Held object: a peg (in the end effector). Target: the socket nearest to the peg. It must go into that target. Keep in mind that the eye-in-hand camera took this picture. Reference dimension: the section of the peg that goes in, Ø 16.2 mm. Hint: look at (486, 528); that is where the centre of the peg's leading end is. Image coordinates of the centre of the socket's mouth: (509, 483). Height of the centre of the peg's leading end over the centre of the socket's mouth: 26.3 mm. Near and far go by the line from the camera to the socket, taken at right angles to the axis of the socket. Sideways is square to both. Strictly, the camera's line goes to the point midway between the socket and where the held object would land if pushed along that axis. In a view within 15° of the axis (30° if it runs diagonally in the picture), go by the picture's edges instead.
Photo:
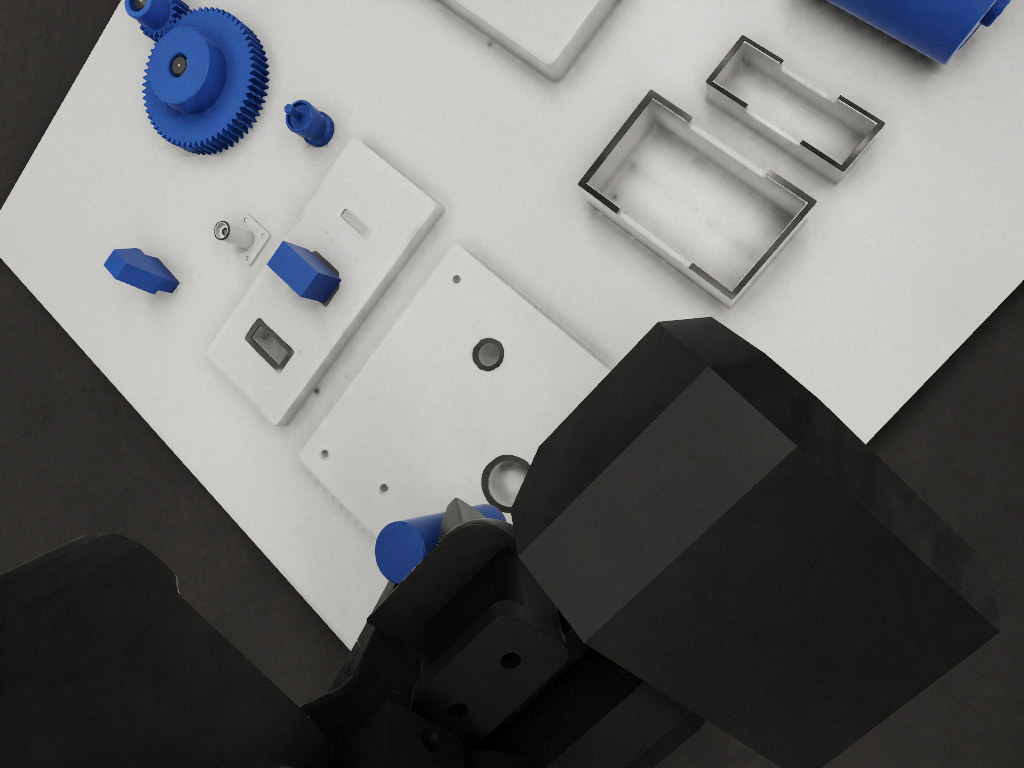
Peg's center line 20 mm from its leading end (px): (456, 537)
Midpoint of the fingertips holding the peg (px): (444, 535)
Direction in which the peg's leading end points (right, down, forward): [0.43, 0.08, 0.90]
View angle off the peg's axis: 29 degrees

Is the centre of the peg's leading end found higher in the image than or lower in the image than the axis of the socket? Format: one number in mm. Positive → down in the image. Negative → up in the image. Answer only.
+10

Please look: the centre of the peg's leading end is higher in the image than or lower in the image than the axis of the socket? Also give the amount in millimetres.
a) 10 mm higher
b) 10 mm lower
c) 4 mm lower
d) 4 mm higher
b

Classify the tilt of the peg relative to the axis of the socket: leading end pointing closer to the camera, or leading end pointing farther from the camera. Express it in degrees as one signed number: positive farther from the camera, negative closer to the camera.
-5

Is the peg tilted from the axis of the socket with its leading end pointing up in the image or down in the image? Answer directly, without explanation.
Down

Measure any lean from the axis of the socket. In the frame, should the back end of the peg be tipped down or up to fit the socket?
down
